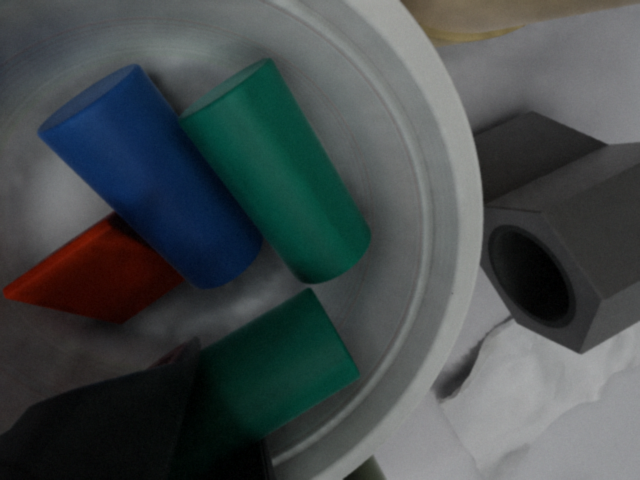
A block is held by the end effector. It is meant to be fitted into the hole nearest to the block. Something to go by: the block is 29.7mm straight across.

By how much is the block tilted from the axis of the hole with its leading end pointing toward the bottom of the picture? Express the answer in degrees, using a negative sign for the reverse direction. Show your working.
Leading end at (335, 330)
30 mm back along its center line: (244, 384)
If it were straight, that would be at (239, 378)
The difference has a component of 7.1 px toward the bottom of the picture
At about 3.64 px/mm, that's 7.1 / 3.64 = 2.0 mm
Its rear end leans asin(2.0 / 30) = 4° that way, so its leading end points toward the top of the picture
Answer: -4

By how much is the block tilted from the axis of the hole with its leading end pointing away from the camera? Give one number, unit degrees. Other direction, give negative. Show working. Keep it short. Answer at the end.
If it were straight, the block would be seen about 84° from end-on
It's seen about 89° from end-on
Its rear end leans 89 - 84 = 5° further from the camera, so its leading end points nearer to the camera
Answer: -5

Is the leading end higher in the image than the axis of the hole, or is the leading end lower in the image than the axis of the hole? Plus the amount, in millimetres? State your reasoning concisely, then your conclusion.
Leading end at (335, 330), hole at (527, 276)
Gap along the axis ≈ 60.9 mm
Pushed straight in, it lands at (507, 243)
Its miss has a component of 38.4 px toward the top of the picture
Scale that way ≈ 3.33 px/mm
Offset = 38.4 / 3.33 = 11.5 mm
Answer: 11.5 mm higher
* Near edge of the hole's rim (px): (555, 264)
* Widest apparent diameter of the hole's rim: 105 px
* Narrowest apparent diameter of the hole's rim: 54 px
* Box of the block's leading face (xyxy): [310, 286, 362, 376]
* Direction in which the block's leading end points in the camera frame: [0.86, -0.49, 0.10]
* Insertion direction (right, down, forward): [0.90, -0.41, 0.16]
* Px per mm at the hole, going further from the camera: 1.8
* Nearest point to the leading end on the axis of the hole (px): (353, 367)
